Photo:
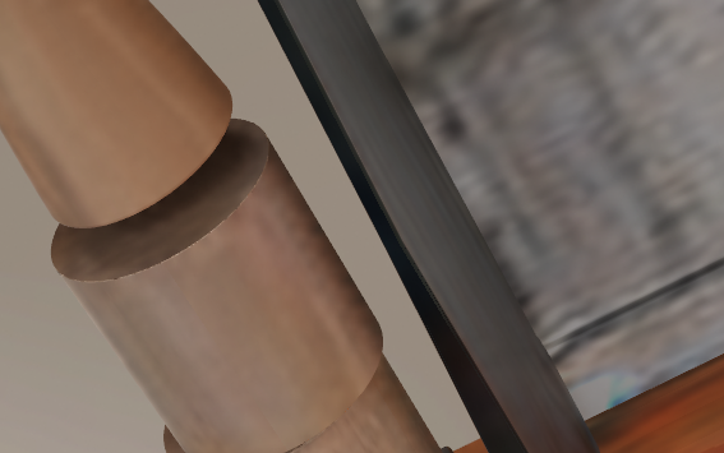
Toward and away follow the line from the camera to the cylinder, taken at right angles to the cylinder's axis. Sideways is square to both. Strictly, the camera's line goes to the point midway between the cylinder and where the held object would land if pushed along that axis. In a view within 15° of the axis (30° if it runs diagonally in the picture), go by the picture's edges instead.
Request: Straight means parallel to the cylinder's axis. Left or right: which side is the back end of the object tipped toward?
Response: Left
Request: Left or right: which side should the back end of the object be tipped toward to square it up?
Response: Right
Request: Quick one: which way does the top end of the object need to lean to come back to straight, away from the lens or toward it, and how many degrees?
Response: Away from the lens, 2°
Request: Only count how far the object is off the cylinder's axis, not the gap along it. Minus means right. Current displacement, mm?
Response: -1.1 mm
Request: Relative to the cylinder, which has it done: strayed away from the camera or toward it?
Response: toward
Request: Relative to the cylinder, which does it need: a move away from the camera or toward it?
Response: away
